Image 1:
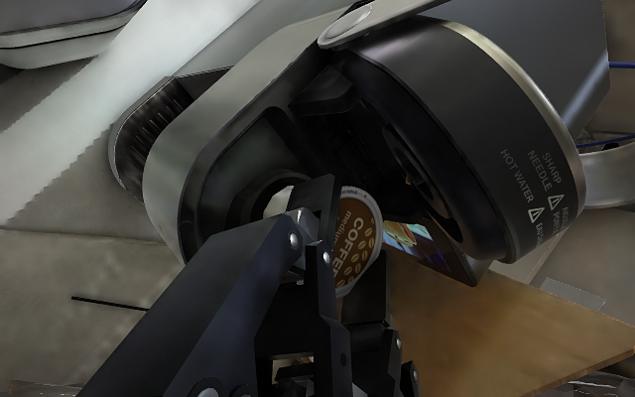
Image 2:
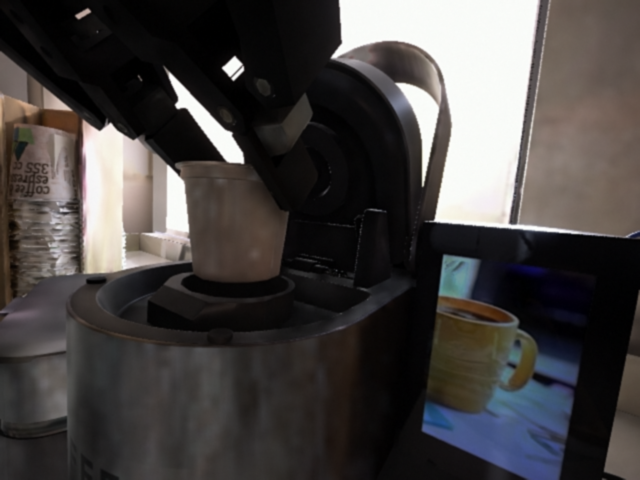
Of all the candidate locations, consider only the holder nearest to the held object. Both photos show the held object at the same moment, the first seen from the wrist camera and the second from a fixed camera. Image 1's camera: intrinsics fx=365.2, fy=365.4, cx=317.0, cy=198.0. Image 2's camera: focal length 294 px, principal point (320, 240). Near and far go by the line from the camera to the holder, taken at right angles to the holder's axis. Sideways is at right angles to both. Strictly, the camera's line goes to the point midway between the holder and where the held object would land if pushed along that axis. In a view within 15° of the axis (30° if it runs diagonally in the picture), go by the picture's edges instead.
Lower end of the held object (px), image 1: (292, 218)
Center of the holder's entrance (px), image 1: (288, 217)
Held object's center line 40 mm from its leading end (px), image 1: (335, 240)
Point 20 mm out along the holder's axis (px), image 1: (307, 227)
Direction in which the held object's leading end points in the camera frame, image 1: [-0.55, -0.21, 0.81]
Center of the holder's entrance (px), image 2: (237, 282)
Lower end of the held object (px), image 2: (238, 273)
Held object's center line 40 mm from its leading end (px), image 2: (241, 181)
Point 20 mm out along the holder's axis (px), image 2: (239, 237)
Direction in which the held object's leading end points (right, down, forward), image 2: [-0.06, 0.99, 0.10]
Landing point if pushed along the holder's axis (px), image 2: (237, 282)
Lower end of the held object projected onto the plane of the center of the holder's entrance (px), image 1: (288, 216)
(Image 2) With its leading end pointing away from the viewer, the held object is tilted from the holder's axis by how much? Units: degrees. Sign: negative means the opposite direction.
-1
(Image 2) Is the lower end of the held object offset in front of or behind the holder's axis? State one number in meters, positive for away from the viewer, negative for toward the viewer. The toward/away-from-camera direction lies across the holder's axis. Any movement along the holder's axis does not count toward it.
0.0006
